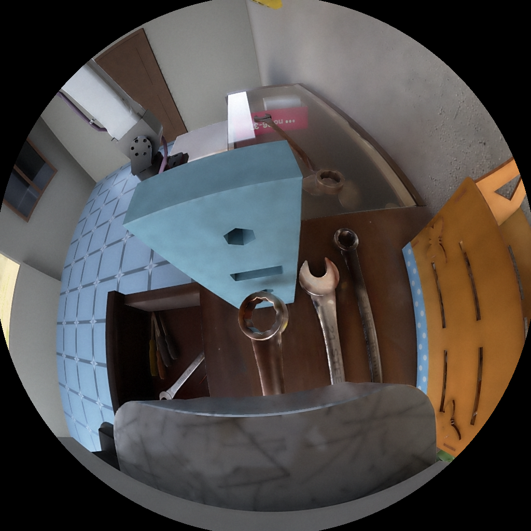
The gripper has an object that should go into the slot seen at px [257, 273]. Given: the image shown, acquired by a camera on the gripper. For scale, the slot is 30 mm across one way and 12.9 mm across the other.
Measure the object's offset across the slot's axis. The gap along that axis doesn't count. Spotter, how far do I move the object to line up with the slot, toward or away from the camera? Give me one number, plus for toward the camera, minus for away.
+14.7 mm
